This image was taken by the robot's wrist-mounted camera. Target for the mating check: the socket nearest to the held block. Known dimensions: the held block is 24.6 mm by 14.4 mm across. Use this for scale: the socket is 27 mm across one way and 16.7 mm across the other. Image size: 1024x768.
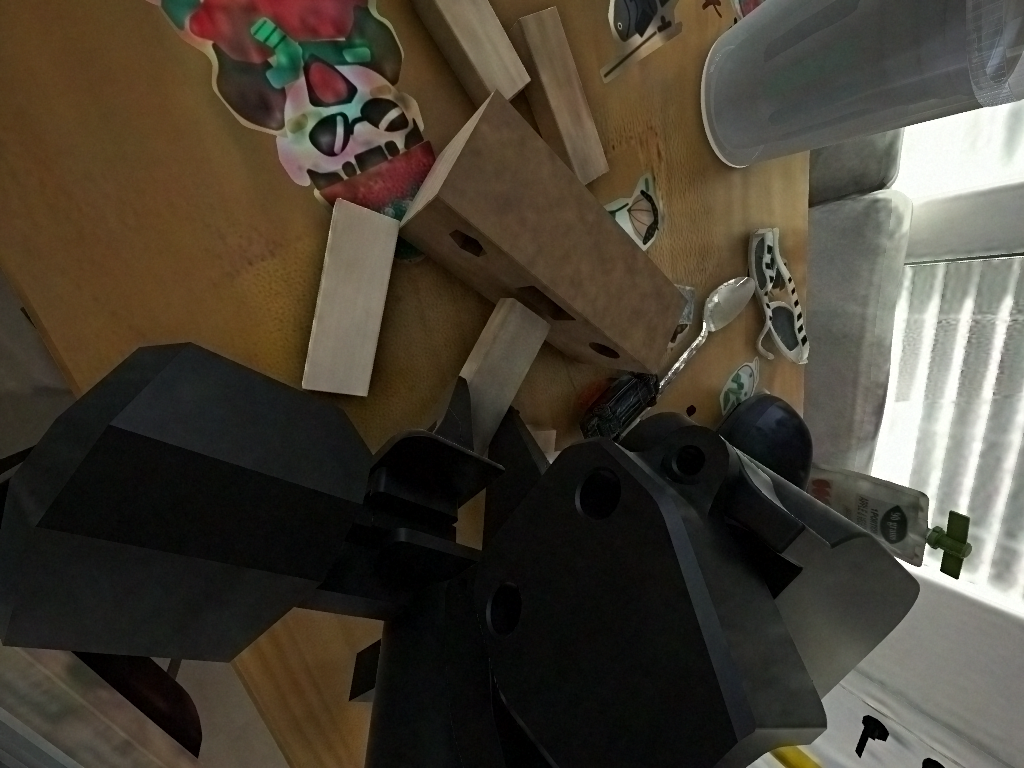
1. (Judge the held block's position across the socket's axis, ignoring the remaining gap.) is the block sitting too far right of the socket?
no
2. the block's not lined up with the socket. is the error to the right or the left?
to the left
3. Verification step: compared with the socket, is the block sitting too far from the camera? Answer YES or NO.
YES
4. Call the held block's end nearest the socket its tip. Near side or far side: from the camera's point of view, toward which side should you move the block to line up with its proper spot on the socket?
Near side
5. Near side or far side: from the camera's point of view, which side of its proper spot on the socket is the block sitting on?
Far side
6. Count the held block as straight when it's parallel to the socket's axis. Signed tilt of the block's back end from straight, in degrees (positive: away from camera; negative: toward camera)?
+3°
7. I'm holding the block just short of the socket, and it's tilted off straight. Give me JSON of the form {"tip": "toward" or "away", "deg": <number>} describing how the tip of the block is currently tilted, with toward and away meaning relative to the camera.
{"tip": "toward", "deg": 3}
